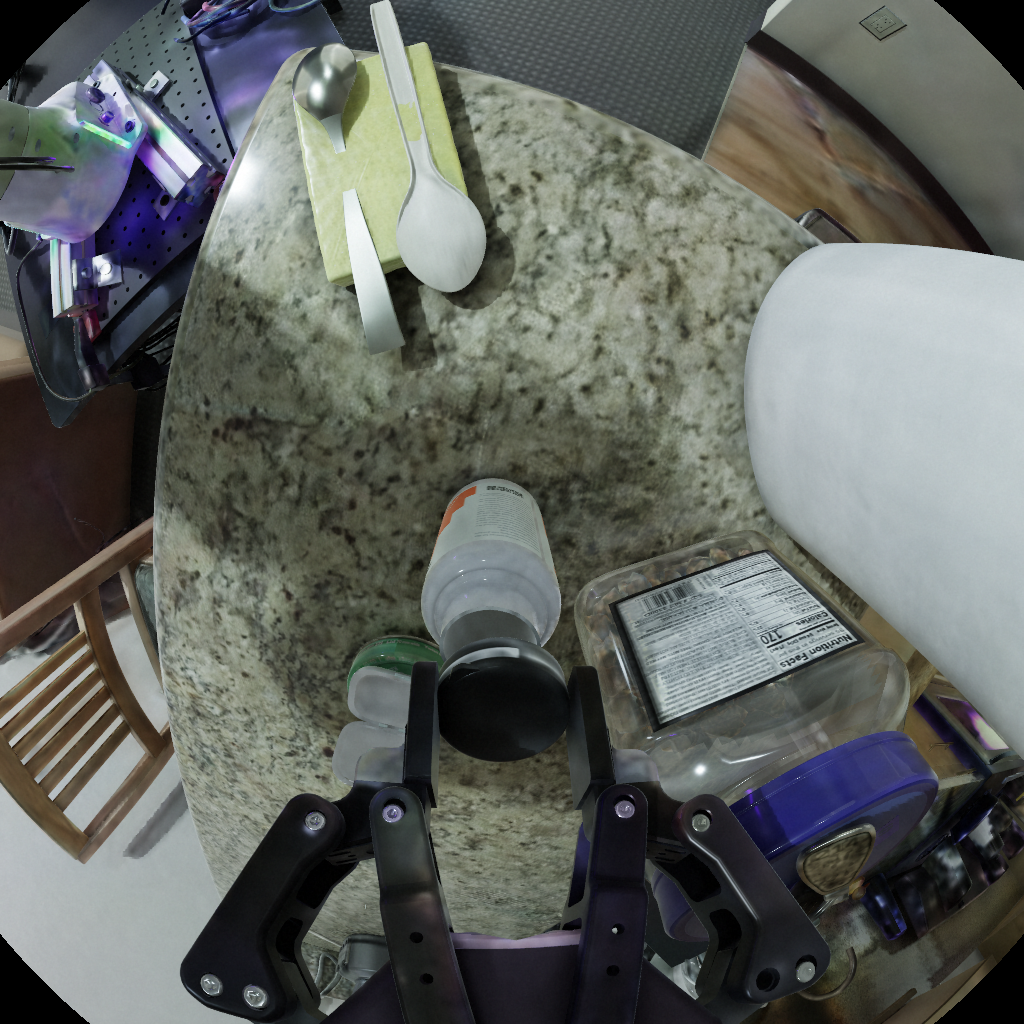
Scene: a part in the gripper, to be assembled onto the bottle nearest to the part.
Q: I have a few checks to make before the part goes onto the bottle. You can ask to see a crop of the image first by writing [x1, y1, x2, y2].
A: [420, 600, 620, 800]
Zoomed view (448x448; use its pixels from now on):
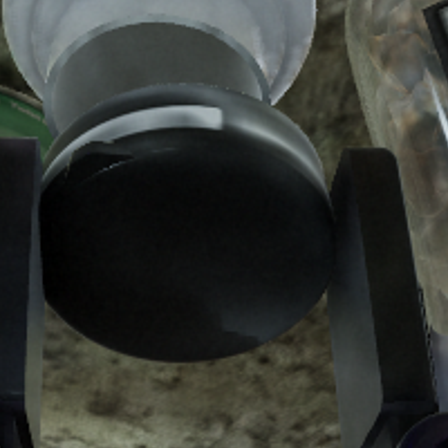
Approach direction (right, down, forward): [-0.03, -0.35, 0.93]
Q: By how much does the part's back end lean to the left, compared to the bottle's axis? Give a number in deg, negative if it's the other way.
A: -1
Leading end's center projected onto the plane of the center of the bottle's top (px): (181, 167)
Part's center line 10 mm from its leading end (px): (183, 246)
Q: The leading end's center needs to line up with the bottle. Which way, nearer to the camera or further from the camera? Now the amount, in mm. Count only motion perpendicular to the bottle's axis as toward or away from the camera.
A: 10.8 mm nearer
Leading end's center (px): (181, 199)
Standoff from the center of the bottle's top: 6.9 mm
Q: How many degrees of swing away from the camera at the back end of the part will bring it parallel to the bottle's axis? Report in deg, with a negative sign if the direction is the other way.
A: 3
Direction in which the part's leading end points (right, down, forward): [-0.04, -0.30, 0.95]
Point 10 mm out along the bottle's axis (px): (155, 155)
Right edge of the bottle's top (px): (271, 109)
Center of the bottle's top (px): (156, 109)
